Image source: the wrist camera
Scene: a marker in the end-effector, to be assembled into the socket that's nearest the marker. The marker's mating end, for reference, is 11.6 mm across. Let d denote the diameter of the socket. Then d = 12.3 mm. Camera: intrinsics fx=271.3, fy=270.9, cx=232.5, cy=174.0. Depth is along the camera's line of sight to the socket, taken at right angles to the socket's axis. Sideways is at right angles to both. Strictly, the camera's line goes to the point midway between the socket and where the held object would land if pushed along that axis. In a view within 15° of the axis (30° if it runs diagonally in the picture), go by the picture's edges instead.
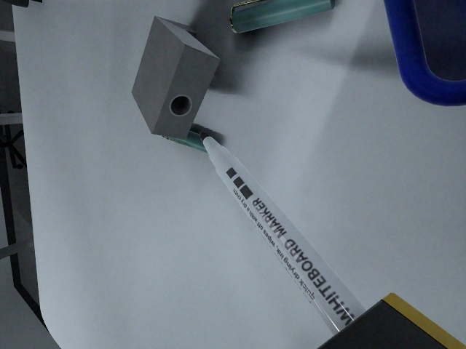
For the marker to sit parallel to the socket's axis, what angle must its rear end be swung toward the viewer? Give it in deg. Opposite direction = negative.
+0.8

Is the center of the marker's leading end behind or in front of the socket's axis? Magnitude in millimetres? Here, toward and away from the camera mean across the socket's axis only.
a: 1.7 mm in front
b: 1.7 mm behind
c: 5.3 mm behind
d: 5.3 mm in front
b
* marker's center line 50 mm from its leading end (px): [249, 194]
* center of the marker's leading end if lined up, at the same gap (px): [198, 130]
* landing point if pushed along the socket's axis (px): [183, 107]
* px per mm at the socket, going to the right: 1.7
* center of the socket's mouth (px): [180, 105]
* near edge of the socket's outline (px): [175, 98]
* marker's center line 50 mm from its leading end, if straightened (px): [246, 195]
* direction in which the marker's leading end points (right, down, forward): [-0.48, -0.61, 0.63]

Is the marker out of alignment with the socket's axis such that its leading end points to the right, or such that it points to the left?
left

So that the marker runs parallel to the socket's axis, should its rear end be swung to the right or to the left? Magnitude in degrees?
left, 1.6°
